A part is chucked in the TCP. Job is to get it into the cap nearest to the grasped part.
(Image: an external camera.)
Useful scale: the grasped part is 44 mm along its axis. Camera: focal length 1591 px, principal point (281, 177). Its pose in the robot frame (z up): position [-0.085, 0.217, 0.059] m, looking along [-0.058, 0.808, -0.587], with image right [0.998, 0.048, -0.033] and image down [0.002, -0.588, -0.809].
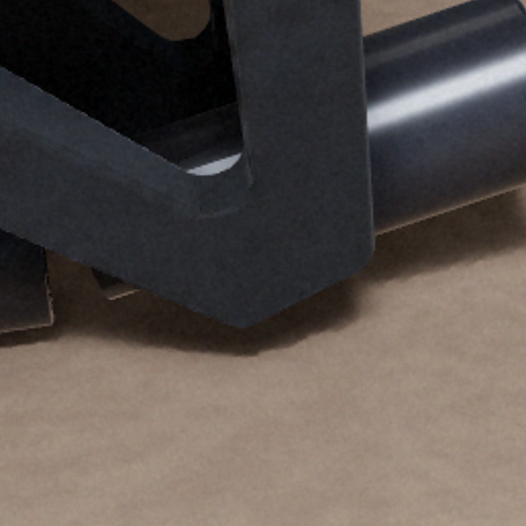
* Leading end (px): (87, 229)
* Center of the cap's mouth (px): (41, 232)
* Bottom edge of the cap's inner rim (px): (52, 313)
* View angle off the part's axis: 82 degrees
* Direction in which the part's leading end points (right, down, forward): [-0.95, 0.32, 0.02]
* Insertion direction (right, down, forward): [-0.98, 0.14, -0.14]
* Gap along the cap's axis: 4.3 mm
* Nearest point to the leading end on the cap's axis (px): (86, 225)
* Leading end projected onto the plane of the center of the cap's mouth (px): (40, 236)
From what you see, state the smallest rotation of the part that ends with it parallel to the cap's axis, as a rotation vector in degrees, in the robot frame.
[-3, 13, 1]
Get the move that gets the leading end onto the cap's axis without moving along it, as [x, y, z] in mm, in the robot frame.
[-1.0, 4.1, -2.7]
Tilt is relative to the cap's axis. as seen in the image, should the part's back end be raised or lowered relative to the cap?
it should be lowered.
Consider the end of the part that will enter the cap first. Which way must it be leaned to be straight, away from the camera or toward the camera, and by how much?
Toward the camera, 9°
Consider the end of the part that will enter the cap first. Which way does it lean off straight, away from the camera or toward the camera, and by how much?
Away from the camera, 9°
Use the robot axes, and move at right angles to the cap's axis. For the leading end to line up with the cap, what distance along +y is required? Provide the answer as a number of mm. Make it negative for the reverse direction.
4.1
